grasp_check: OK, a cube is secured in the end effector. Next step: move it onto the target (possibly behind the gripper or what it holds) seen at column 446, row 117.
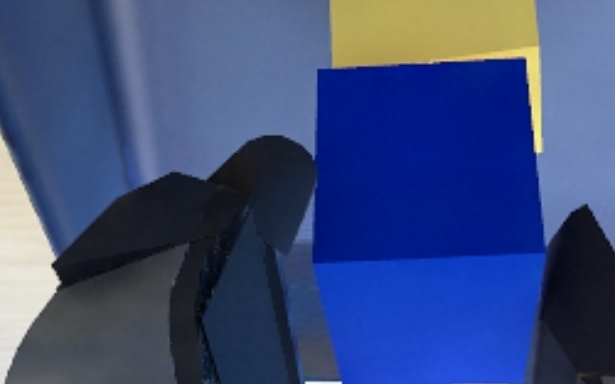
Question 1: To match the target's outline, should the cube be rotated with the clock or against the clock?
against
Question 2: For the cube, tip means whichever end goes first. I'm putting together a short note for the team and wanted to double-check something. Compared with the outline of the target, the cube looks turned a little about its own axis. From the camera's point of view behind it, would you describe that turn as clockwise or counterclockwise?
Clockwise
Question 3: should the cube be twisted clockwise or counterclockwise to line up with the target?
counterclockwise
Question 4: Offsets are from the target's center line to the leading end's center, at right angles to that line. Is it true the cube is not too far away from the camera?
No
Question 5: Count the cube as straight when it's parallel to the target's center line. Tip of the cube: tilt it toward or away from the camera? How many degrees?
Toward, 10°
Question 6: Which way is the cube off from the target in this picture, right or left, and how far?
Left, 3.5 mm
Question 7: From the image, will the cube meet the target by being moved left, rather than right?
No
